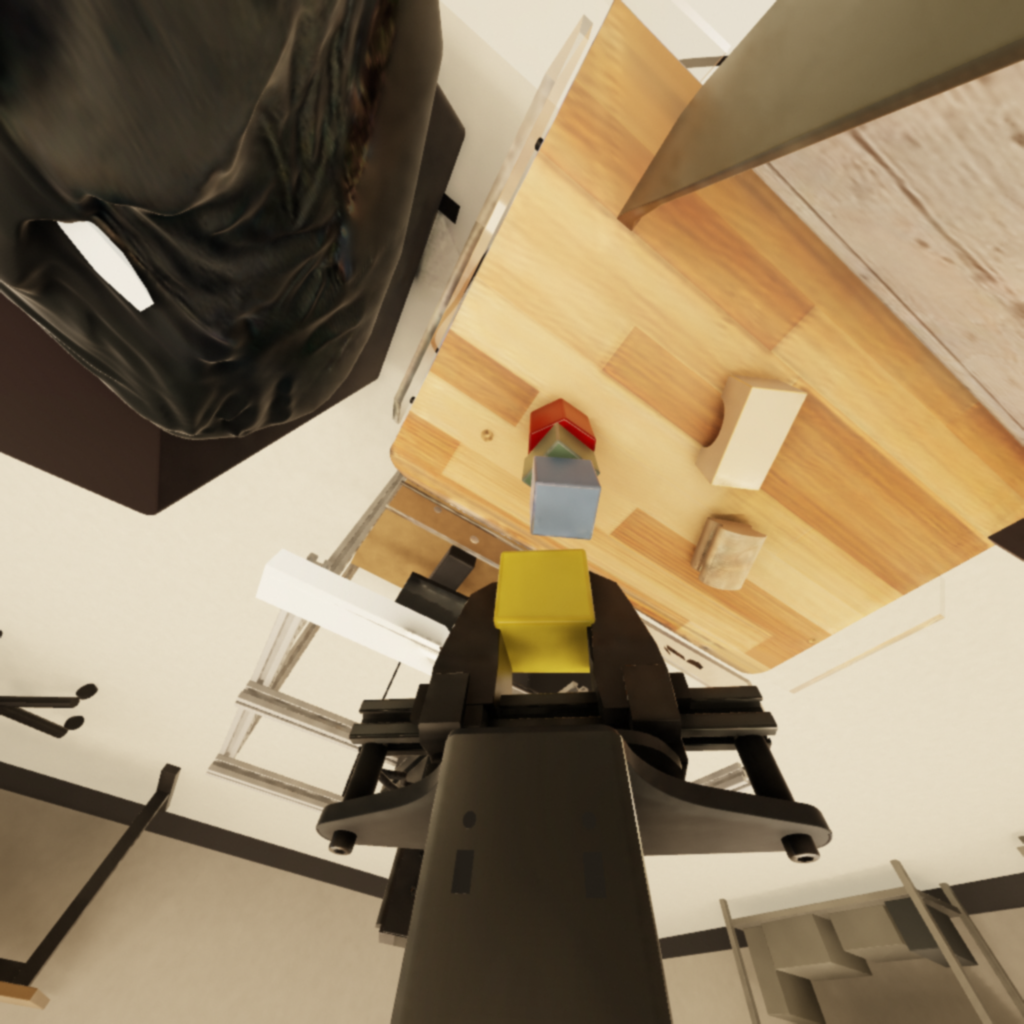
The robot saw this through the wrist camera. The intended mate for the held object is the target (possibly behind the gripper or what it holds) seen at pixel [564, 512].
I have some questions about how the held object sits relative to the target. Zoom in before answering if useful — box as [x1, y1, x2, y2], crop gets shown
[430, 450, 670, 690]
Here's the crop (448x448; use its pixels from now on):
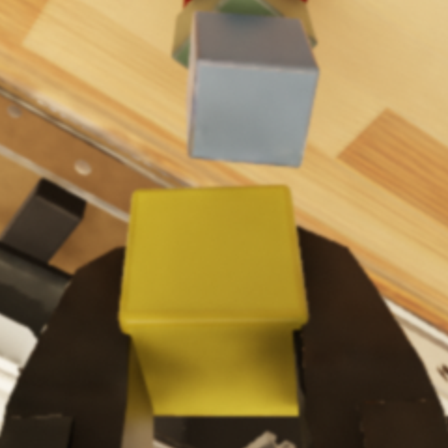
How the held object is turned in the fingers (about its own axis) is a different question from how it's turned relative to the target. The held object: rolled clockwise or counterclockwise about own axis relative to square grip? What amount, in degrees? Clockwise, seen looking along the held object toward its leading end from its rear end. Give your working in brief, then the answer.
Across its leading end, its midline runs from x=141, y=238 to x=290, y=234
Square in the fingers, that would run from x=142, y=240 to x=290, y=232
So it's rolled about 2° clockwise
Answer: Clockwise, 2 deg
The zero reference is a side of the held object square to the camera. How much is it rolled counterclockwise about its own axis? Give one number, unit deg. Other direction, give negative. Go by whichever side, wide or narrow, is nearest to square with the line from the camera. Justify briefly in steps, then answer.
Across its leading end, its midline runs from x=141, y=238 to x=290, y=234
Square to the camera, that would run from x=141, y=235 to x=290, y=238
So it's rolled about 4° counterclockwise
Answer: 4
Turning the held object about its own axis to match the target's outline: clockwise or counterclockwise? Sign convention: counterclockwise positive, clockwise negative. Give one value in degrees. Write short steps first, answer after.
Across its leading end, its midline runs from x=141, y=238 to x=290, y=234
Matched to the target, that would run from x=141, y=231 to x=289, y=242
So it's rolled about 9° counterclockwise
Answer: -9
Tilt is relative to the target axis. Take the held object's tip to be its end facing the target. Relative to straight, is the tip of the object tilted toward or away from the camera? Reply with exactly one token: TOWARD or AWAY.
TOWARD
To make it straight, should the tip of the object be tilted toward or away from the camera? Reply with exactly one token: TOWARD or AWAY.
AWAY
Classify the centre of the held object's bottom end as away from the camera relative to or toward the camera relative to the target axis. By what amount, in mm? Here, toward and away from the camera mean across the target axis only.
Away, 0.8 mm
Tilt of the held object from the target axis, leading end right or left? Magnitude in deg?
0 deg
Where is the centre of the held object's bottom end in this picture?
x=215, y=236
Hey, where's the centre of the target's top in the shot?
x=250, y=117
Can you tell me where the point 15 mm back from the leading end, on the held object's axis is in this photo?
x=215, y=300
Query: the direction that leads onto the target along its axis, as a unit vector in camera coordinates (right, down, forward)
[0.09, -0.53, 0.84]
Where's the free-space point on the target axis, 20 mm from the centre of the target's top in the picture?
x=253, y=166
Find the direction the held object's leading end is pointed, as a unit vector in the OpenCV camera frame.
[0.07, -0.63, 0.77]
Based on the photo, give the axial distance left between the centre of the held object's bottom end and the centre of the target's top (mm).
42.1 mm
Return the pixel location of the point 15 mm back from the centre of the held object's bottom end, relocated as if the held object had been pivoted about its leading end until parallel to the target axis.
x=214, y=294
